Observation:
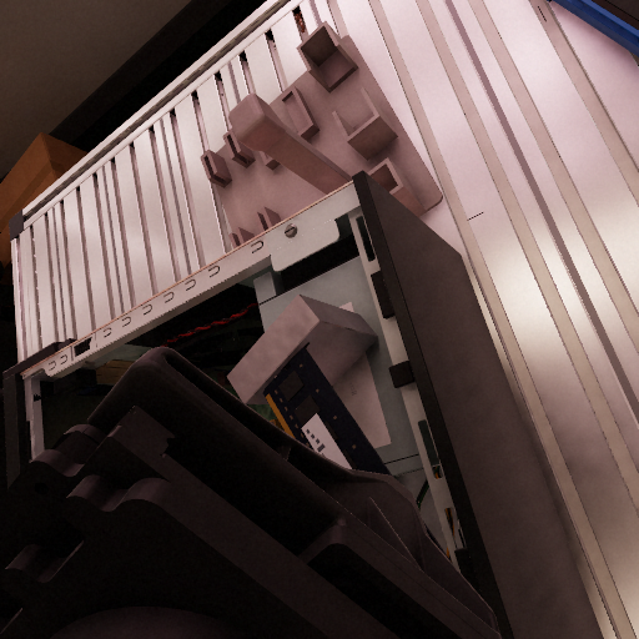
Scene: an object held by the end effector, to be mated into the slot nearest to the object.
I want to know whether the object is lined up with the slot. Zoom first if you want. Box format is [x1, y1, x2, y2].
[220, 280, 400, 460]
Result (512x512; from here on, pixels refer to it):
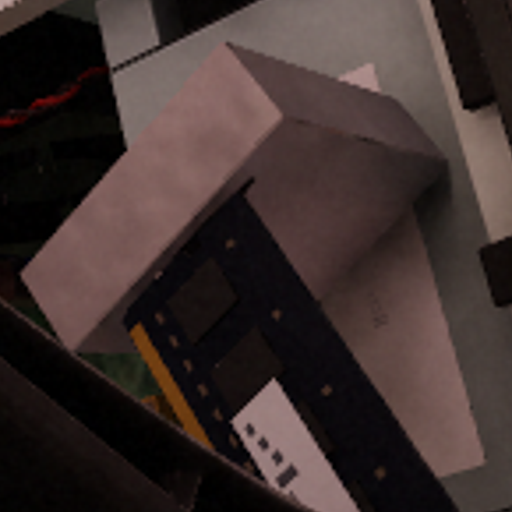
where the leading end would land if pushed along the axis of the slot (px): (175, 249)
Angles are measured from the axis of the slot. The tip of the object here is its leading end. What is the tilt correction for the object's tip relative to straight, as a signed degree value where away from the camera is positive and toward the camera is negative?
-3°
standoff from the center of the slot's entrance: 1 mm
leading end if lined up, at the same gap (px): (197, 251)
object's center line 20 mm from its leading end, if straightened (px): (247, 351)
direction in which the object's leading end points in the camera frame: [-0.50, -0.68, 0.53]
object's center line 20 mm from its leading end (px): (240, 352)
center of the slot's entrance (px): (192, 245)
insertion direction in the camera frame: [-0.55, -0.69, 0.48]
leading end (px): (179, 255)
